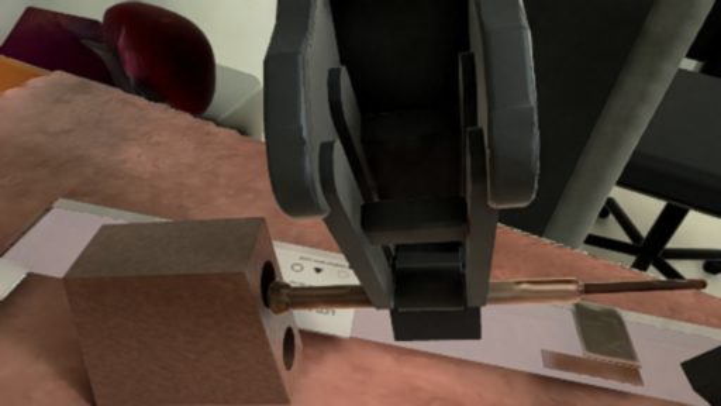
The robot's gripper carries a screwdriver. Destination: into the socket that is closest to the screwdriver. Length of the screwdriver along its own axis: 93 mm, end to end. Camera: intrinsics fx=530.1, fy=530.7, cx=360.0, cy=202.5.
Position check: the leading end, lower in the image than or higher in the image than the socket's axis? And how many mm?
Lower, 3.1 mm
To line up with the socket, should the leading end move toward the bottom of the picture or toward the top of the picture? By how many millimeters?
Up, 3.1 mm
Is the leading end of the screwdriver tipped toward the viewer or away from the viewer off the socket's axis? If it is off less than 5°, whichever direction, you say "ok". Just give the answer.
ok
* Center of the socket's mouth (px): (268, 284)
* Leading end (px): (272, 297)
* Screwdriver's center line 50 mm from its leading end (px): (492, 290)
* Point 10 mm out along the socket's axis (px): (310, 282)
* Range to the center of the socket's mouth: 12.8 cm
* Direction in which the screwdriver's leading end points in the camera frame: [-0.99, 0.06, 0.16]
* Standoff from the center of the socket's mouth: 1.0 mm
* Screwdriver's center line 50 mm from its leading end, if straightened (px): (491, 291)
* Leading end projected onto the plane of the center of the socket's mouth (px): (268, 297)
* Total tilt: 1°
